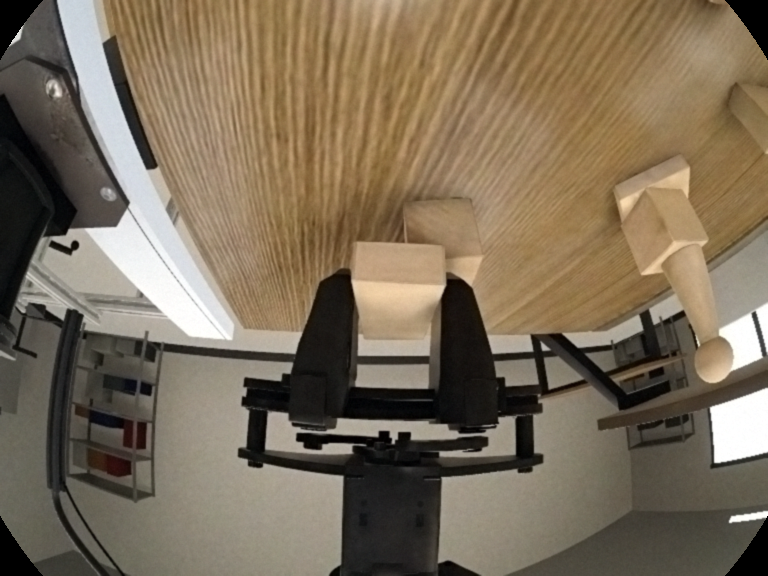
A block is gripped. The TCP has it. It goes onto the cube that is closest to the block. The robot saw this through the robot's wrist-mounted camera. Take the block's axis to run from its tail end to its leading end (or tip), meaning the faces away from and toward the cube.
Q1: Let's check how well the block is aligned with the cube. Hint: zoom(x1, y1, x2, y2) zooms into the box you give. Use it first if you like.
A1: zoom(230, 100, 580, 450)
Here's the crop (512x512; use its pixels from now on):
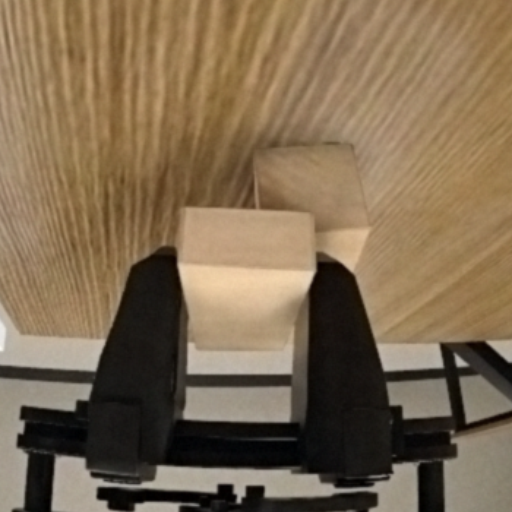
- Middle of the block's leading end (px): (242, 269)
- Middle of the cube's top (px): (312, 258)
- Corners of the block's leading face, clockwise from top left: (181, 205), (314, 209), (282, 311), (196, 309)
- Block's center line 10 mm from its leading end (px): (242, 304)
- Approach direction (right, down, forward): [-0.04, -0.90, 0.44]
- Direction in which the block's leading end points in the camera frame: [0.03, -0.90, 0.43]
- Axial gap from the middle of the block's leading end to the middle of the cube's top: 4.0 mm
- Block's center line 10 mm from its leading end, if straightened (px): (245, 304)
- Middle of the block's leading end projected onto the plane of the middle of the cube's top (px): (242, 256)

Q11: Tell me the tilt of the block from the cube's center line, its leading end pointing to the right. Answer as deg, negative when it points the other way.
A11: 4

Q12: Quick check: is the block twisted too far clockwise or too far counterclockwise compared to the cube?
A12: clockwise

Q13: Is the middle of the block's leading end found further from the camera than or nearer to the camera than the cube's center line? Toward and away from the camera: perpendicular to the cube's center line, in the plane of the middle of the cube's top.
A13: Nearer

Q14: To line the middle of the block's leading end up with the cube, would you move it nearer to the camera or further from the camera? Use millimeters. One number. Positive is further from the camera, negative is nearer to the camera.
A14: 5.8
